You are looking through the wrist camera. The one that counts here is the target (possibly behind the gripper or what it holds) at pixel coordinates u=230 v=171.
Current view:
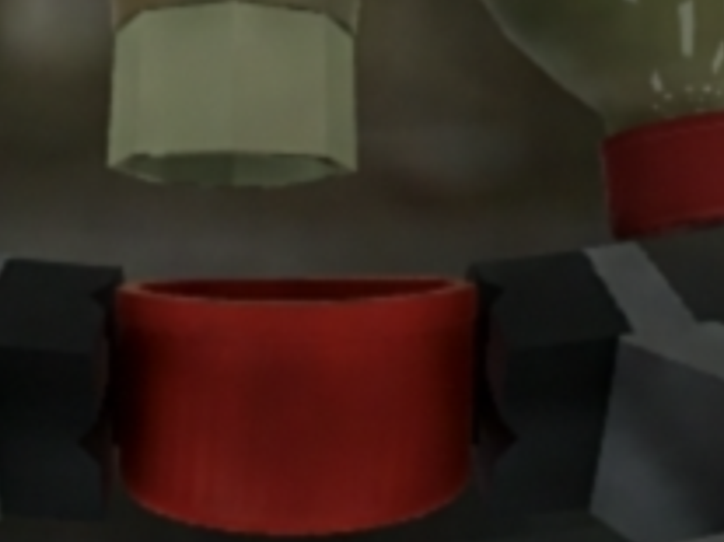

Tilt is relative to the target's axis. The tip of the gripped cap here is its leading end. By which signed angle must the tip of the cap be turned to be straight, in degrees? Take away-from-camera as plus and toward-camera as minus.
+7°
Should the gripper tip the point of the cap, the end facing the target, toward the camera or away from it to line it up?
Away from it
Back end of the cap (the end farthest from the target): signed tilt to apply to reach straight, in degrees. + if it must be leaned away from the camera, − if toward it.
-7°
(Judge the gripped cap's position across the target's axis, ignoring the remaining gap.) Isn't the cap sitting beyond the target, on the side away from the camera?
No
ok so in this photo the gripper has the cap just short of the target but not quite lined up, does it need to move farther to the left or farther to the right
farther to the left
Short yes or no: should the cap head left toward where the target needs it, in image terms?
Yes
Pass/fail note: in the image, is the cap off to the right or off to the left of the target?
Off to the right
